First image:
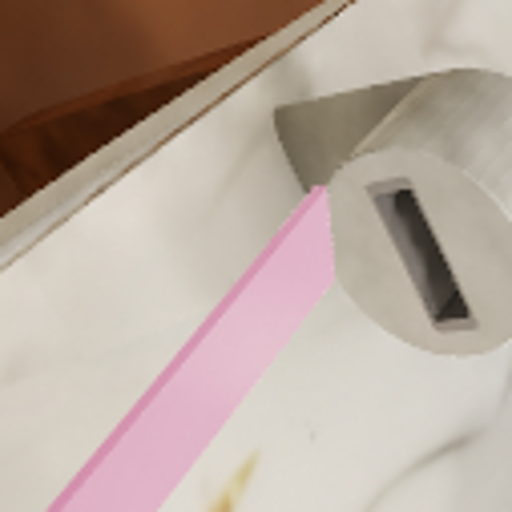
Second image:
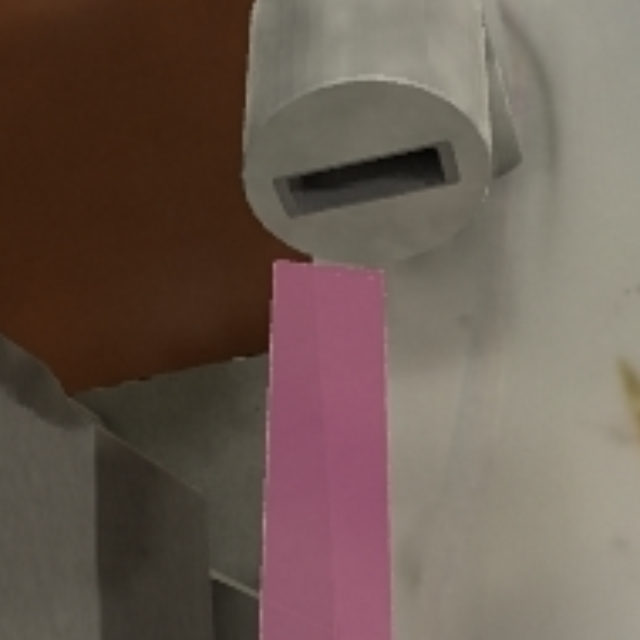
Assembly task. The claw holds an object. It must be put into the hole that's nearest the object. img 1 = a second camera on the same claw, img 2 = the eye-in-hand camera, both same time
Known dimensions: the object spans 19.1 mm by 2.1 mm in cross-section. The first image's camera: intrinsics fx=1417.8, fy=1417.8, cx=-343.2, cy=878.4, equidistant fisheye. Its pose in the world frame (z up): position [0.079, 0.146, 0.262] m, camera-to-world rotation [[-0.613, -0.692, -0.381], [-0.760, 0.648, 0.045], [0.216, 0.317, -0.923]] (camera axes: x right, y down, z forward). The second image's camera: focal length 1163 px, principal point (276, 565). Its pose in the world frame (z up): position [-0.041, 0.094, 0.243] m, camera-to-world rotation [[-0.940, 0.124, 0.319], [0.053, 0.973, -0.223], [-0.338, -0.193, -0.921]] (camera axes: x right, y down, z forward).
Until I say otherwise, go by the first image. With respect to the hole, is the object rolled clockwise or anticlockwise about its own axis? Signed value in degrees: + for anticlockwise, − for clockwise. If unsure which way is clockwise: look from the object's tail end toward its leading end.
-26

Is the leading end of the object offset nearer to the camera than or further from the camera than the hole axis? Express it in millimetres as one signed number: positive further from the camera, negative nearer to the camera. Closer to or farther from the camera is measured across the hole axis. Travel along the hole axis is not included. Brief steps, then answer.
The first image: leading end at (326, 232), hole at (423, 256)
The second image: leading end at (328, 268), hole at (365, 180)
Let g be the gap along the axis, d the offset away from the first image's camera, and s the offset to the right in the first image
s ≈ -14.8 mm
In the first image it looks 7.8 mm out along the axis: 0.64 g + 0.77 d + 0.04 s = 7.8
In the second image it looks -6.4 mm across the axis (right is positive): 0.68 d + 0.73 s = -6.4
Solving: g = 5.3 mm, d = 6.5 mm
Final answer: 6.5

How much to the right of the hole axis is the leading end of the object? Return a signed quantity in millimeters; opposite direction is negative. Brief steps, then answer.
Leading end at (326, 232), hole at (423, 256)
Gap along the axis ≈ 5.2 mm
Pushed straight in, it lands at (339, 218)
Its miss has a component of 88.4 px to the left
Scale that way ≈ 5.96 px/mm
Offset = 88.4 / 5.96 = 14.8 mm
Final answer: -14.8

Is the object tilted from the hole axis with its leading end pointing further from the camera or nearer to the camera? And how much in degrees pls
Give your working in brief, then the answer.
If it were straight, the object would be seen about 42° from end-on
It's seen about 39° from end-on
Its tail end leans 42 - 39 = 3° nearer to the camera, so its leading end points further from the camera
Final answer: further, 3°

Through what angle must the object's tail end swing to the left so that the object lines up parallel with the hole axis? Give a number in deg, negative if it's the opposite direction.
3
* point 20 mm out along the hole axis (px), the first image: (375, 315)
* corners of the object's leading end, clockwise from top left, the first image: (316, 182), (328, 185), (335, 279), (325, 276)
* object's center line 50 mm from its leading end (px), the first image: (198, 393)
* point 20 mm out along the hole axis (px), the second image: (365, 276)
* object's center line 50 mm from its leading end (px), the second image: (327, 510)
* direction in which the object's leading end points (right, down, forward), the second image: [0.03, -0.86, 0.50]
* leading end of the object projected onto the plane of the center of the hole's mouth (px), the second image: (329, 244)
